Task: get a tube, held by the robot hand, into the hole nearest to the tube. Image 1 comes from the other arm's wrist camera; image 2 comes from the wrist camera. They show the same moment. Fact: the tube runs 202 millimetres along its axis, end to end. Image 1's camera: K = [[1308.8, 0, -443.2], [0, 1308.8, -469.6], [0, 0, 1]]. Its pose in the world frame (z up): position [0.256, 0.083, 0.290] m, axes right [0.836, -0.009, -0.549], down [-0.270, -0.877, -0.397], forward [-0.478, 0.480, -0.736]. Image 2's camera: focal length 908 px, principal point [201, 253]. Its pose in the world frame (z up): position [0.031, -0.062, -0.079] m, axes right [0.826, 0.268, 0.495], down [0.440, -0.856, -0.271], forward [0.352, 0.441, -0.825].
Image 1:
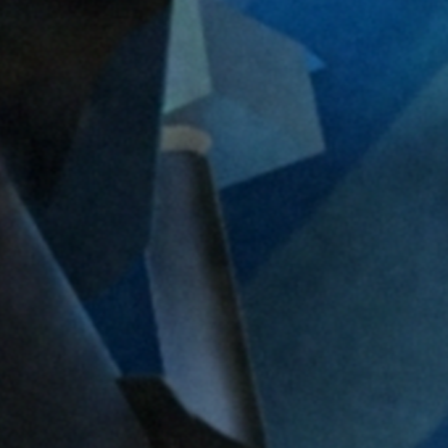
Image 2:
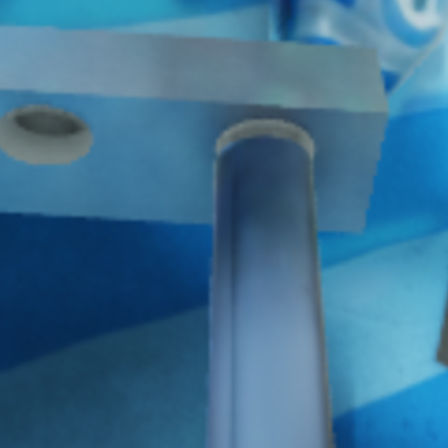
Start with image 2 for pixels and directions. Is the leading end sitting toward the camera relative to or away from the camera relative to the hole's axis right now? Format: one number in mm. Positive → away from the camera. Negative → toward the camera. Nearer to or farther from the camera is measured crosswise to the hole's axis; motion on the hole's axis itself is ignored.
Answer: -0.4
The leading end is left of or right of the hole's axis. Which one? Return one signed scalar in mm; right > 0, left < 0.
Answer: -0.6
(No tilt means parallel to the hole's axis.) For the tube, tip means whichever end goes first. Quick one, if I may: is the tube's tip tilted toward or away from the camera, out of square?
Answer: Toward
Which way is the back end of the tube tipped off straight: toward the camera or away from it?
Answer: The back end is tipped away from the camera.
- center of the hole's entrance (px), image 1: [169, 145]
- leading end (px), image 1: [170, 165]
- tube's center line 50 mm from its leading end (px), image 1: [196, 305]
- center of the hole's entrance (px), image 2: [264, 149]
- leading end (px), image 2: [263, 162]
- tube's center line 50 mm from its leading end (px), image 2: [265, 268]
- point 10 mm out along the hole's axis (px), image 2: [265, 166]
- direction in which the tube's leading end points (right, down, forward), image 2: [0.03, -0.72, 0.70]
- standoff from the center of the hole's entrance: 8.2 mm
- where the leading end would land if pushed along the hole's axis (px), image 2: [262, 148]
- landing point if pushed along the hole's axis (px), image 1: [167, 145]
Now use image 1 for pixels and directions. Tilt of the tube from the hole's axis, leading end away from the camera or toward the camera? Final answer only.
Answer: toward
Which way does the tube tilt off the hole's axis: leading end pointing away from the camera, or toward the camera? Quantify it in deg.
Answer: toward, 2.8°
